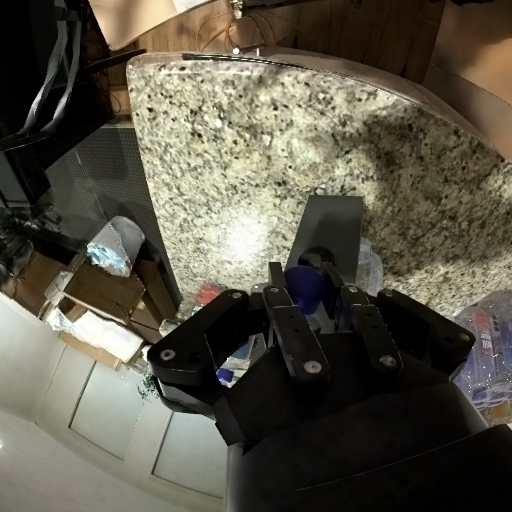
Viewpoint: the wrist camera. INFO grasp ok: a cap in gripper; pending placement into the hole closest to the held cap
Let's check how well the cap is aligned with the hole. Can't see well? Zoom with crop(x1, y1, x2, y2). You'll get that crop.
crop(260, 250, 360, 350)
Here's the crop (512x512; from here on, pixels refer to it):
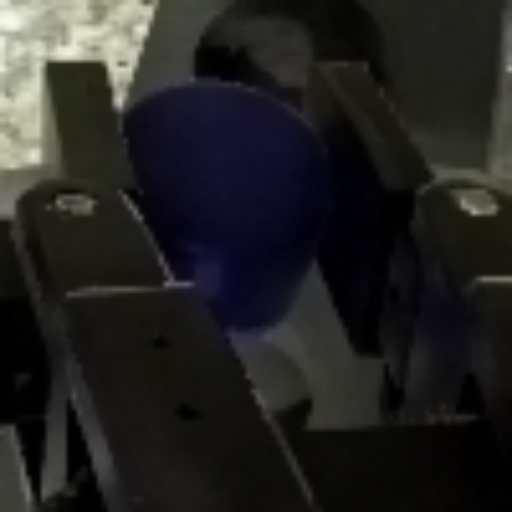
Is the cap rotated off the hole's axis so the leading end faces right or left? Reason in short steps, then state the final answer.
Leading end at [195, 257]
20 mm back along its center line: [223, 156]
If it were straight, that would be at [172, 169]
The difference has a component of 52.3 px right
At about 8.34 px/mm, that's 52.3 / 8.34 = 6.3 mm
Its rear end leans asin(6.3 / 20) = 18° that way, so its leading end points left
=> Left
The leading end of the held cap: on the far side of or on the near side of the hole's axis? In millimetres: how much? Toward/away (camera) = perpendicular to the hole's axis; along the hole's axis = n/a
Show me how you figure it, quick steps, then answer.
Leading end at [195, 257], hole at [197, 392]
Gap along the axis ≈ 31.1 mm
Pushed straight in, it lands at [223, 363]
Its miss has a component of 20.6 px to the far side
Scale that way ≈ 5.83 px/mm
Offset = 20.6 / 5.83 = 3.5 mm
=> Far side, 3.5 mm
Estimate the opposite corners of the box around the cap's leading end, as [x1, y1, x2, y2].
[85, 173, 303, 350]
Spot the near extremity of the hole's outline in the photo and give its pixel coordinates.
[225, 495]
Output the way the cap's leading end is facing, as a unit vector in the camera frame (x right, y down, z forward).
[-0.04, 0.73, 0.68]
